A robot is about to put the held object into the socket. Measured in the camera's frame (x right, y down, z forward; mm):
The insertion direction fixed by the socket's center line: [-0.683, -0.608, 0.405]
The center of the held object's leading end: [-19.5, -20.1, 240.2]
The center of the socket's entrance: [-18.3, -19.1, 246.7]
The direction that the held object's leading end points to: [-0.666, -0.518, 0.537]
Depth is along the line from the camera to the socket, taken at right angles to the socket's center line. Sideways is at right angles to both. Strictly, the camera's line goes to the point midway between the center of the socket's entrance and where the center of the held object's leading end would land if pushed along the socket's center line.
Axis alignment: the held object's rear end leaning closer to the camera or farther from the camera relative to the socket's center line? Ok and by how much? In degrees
9 deg closer

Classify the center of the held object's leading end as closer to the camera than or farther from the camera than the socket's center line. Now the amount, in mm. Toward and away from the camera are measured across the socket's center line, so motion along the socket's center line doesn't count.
6.6 mm closer

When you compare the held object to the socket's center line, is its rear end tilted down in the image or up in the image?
up
